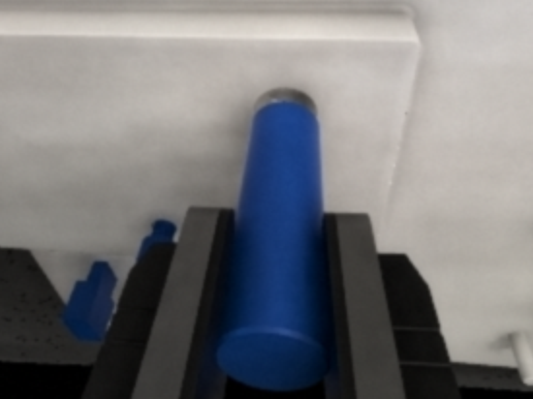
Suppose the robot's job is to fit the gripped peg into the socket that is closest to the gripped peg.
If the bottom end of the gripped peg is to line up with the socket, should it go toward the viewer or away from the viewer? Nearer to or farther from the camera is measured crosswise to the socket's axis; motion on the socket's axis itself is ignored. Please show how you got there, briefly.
Leading end at [285, 128], socket at [285, 112]
Gap along the axis ≈ 14.3 mm
Pushed straight in, it lands at [287, 87]
Its miss has a component of 24.9 px toward the viewer
Scale that way ≈ 2.85 px/mm
Offset = 24.9 / 2.85 = 8.7 mm
Answer: away
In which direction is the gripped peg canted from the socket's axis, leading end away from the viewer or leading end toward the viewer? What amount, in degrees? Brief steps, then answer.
If it were straight, the gripped peg would be seen about 46° from end-on
It's seen about 39° from end-on
Its rear end leans 46 - 39 = 7° toward the viewer, so its leading end points away from the viewer
Answer: away, 7 degrees
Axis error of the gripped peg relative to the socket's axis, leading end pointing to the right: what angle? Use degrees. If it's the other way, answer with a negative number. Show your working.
Leading end at [285, 128]
30 mm back along its center line: [278, 240]
If it were straight, that would be at [277, 252]
The difference has a component of 0.1 px to the left
At about 5.84 px/mm, that's 0.1 / 5.84 = 0.0 mm
Its rear end leans asin(0.0 / 30) = 0° that way
Answer: 0
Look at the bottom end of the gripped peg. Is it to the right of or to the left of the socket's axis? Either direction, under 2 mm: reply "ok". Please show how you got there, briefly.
Leading end at [285, 128], socket at [285, 112]
Gap along the axis ≈ 14.3 mm
Pushed straight in, it lands at [287, 87]
Its miss has a component of 1.0 px to the right
Scale that way ≈ 3.85 px/mm
Offset = 1.0 / 3.85 = 0.3 mm
Answer: ok
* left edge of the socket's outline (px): [253, 110]
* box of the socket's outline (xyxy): [253, 89, 316, 134]
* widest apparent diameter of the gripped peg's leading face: 69 px
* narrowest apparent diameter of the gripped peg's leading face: 54 px
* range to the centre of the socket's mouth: 11.7 cm
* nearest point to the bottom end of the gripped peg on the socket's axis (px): [282, 153]
